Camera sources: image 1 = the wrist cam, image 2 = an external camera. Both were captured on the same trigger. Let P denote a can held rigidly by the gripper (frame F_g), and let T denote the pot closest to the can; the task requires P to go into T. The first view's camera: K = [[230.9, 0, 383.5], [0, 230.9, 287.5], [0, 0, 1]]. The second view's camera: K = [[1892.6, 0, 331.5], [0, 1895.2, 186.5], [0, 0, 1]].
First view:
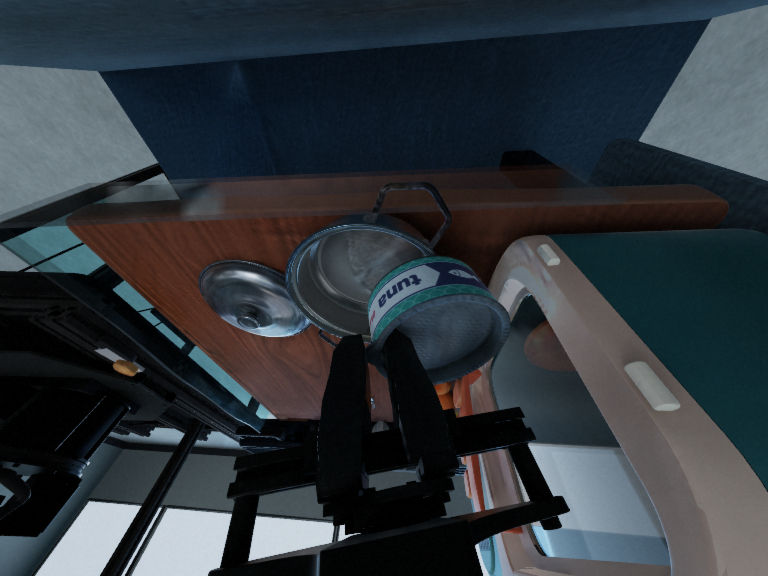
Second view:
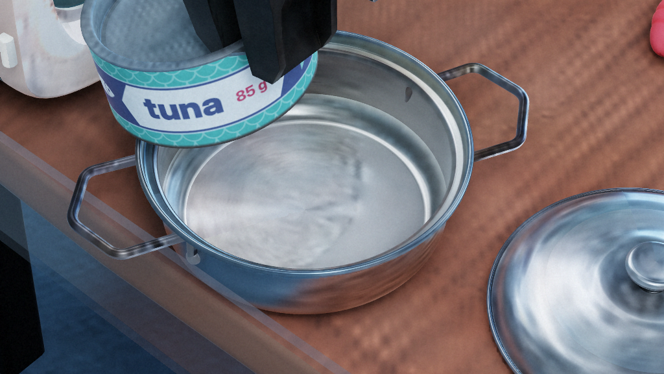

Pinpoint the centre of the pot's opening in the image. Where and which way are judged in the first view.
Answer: x=367, y=298

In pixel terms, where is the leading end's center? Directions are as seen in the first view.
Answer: x=423, y=303

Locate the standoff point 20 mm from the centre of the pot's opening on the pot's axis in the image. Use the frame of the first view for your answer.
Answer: x=363, y=323

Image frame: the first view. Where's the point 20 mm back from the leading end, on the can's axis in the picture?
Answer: x=434, y=329

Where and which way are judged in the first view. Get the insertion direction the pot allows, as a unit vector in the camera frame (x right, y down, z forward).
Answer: [0.06, -0.69, 0.72]

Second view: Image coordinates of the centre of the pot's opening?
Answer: x=304, y=143

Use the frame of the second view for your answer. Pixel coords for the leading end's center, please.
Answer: x=214, y=78

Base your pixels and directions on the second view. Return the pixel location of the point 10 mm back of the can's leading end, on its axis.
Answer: x=206, y=52

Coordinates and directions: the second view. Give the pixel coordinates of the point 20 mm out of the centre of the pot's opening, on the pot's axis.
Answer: x=305, y=96

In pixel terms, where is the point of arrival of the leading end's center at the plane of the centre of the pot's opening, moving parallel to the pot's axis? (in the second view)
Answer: x=215, y=96

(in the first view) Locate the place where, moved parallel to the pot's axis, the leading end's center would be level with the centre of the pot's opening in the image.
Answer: x=422, y=294

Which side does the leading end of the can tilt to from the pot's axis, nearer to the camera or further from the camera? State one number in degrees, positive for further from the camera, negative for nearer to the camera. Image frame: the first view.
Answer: 5

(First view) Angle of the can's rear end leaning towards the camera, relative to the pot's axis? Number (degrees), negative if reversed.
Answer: 5

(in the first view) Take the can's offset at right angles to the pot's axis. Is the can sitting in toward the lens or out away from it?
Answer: in

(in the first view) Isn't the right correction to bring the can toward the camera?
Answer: No

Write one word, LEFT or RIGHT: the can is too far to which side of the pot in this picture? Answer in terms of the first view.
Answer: RIGHT

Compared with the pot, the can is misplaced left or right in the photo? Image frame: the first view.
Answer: Right

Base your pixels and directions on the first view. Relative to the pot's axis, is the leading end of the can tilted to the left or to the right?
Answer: Left

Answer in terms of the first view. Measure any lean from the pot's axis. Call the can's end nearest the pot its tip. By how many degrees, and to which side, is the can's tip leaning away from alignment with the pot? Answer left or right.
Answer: 13 degrees, left
